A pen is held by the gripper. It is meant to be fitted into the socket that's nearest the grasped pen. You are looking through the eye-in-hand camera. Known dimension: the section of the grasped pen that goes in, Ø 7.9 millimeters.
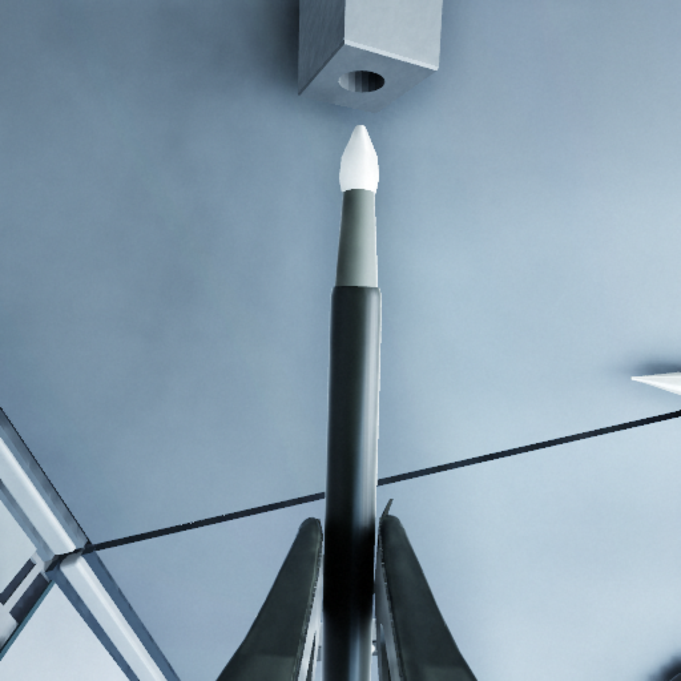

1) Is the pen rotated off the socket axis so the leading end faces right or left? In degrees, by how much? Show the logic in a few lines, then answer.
Leading end at (360, 127)
50 mm back along its center line: (353, 375)
If it were straight, that would be at (351, 372)
The difference has a component of 2.4 px right
At about 4.75 px/mm, that's 2.4 / 4.75 = 0.5 mm
Its back end leans asin(0.5 / 50) = 1° that way, so its leading end points left
Answer: 1 deg left
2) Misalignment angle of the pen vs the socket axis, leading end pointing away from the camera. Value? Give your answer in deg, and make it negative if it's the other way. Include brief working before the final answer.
If it were straight, the pen would be seen about 71° from end-on
It's seen about 67° from end-on
Its back end leans 71 - 67 = 4° toward the camera, so its leading end points away from the camera
Answer: 4
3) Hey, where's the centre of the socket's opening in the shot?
(361, 82)
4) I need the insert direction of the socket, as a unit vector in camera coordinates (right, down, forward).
[0.03, -0.99, -0.12]
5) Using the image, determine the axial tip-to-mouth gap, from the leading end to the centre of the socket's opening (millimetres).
8.6
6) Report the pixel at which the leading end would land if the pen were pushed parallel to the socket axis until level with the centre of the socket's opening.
(361, 81)
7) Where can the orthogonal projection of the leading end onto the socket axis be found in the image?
(360, 127)
